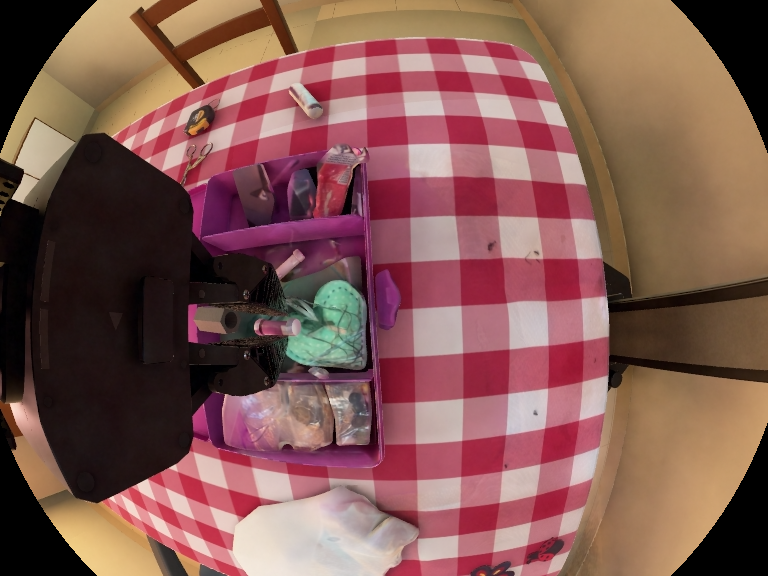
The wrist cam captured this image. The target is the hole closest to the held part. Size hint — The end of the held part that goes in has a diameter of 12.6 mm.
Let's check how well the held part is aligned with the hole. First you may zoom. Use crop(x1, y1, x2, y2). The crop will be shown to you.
crop(200, 260, 320, 380)
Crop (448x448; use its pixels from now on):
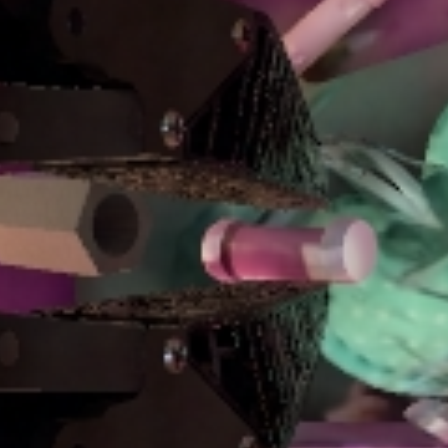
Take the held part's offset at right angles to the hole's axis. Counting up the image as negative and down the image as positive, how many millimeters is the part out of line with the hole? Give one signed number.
+3.4 mm
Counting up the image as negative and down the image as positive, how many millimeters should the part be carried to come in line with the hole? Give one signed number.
-3.4 mm
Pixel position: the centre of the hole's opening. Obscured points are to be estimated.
(115, 225)
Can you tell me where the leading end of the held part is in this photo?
(221, 249)
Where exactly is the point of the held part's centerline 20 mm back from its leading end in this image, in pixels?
(296, 254)
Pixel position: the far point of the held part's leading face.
(241, 251)
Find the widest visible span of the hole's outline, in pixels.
64
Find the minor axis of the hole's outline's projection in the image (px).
46
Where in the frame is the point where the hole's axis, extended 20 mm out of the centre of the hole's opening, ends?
(176, 229)
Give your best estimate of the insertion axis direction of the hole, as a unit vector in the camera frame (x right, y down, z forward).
[-0.95, 0.02, 0.31]
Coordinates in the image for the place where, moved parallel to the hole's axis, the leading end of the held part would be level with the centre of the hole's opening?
(121, 241)
